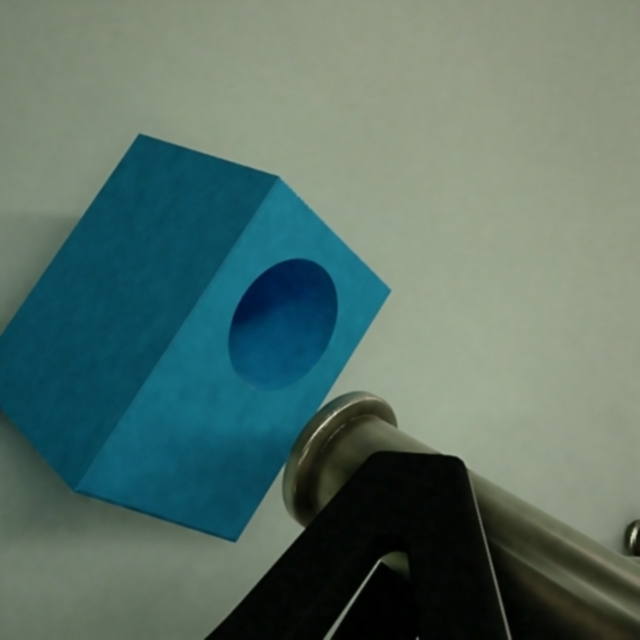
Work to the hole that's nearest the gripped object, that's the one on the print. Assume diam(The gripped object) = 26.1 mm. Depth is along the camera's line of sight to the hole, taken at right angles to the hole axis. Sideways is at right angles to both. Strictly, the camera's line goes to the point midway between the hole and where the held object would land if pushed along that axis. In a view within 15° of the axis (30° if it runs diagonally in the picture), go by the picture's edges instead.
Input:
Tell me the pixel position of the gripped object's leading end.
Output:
(336, 457)

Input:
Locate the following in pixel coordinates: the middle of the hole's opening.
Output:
(286, 326)

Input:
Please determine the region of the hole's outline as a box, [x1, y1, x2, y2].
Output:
[228, 258, 337, 390]

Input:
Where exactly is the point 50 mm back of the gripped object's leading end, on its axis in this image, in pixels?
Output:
(601, 629)

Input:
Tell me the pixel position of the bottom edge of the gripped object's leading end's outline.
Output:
(299, 522)

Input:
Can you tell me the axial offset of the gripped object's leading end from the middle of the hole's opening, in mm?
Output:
24.3 mm

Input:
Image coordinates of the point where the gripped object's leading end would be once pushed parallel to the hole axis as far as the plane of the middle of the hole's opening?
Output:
(254, 401)

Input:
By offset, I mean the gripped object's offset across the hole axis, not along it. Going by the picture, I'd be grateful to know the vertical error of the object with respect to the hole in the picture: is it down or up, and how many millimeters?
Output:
Down, 16.2 mm

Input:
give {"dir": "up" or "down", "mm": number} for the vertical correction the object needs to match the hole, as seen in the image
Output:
{"dir": "up", "mm": 16.2}

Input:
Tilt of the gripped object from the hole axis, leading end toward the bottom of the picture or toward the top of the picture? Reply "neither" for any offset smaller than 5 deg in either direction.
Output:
neither

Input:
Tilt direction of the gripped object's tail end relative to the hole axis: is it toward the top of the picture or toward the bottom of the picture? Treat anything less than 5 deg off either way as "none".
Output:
none
